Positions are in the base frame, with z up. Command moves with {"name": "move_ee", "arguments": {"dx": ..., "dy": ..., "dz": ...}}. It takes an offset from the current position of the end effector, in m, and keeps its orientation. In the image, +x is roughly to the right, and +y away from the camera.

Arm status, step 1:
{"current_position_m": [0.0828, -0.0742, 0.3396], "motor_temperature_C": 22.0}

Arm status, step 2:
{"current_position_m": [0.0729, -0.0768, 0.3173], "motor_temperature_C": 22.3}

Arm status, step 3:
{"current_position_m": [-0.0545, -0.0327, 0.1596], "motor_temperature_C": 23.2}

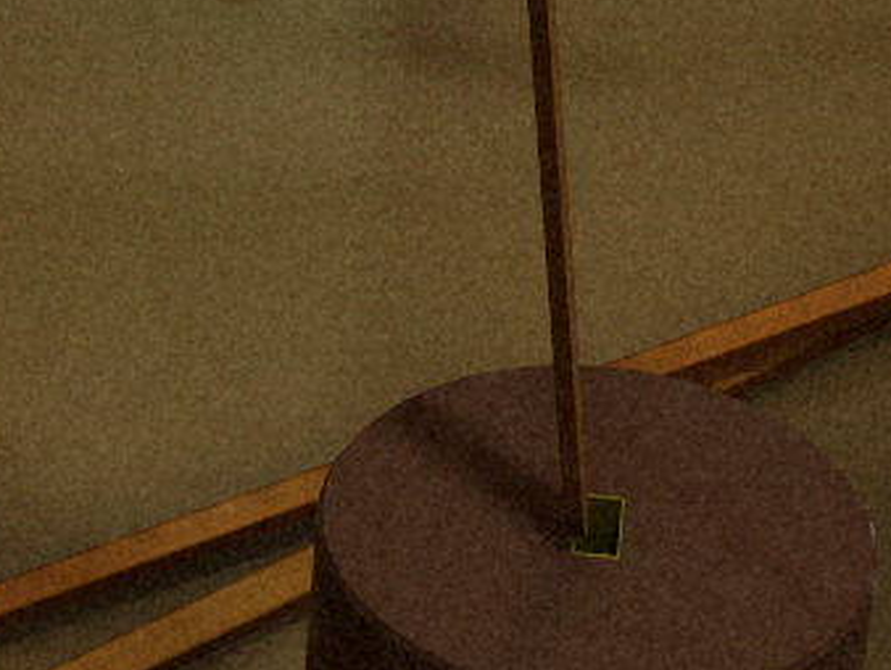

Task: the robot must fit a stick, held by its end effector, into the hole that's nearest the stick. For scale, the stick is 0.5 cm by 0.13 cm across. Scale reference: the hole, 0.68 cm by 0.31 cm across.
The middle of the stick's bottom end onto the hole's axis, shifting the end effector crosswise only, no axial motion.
{"name": "move_ee", "arguments": {"dx": 0.0014, "dy": 0.0013, "dz": 0.0000}}
